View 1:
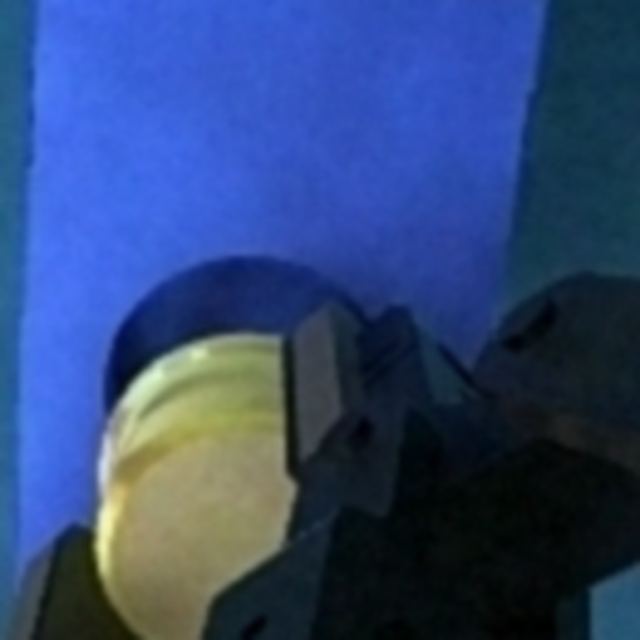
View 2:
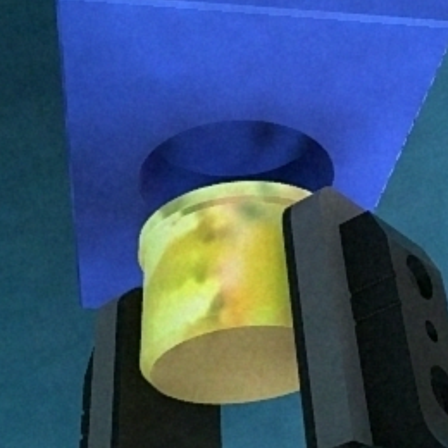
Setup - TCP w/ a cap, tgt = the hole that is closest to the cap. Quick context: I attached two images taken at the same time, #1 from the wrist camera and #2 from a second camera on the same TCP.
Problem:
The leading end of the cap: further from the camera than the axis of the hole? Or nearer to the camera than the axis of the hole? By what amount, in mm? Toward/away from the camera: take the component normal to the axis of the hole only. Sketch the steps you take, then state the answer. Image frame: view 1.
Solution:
View 1: leading end at (244, 467), hole at (245, 393)
View 2: leading end at (240, 238), hole at (236, 182)
Let g be the gap along the axis, d the offset away from view 1's camera, and s the offset to the right in view 1
s ≈ -0.1 mm
In view 1 it looks 8.5 mm out along the axis: 0.37 g + 0.93 d = 8.5
In view 2 it looks 9.1 mm out along the axis: 0.81 g - 0.58 d - 0.03 s = 9.1
Solving: g = 13.8 mm, d = 3.6 mm
Answer: Further, 3.6 mm
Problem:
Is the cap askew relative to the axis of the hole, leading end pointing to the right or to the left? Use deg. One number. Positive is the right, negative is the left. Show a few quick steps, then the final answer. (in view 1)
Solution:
Leading end at (244, 467)
20 mm back along its center line: (242, 545)
If it were straight, that would be at (244, 545)
The difference has a component of 2.3 px to the left
At about 9.56 px/mm, that's 2.3 / 9.56 = 0.2 mm
Its tail end leans asin(0.2 / 20) = 1° that way, so its leading end points to the right
Answer: 1
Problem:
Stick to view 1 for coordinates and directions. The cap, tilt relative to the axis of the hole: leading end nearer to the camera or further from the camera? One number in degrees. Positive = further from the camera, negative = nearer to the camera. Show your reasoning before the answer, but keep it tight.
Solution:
If it were straight, the cap would be seen about 24° from end-on
It's seen about 24° from end-on
Its tail end leans 24 - 24 = 0°
Answer: 0
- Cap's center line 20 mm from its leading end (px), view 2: (247, 350)
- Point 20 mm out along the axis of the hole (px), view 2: (241, 282)
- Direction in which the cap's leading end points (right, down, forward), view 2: [-0.08, -0.82, 0.56]
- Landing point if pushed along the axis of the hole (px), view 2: (237, 170)
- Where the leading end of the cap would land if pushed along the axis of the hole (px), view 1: (244, 421)
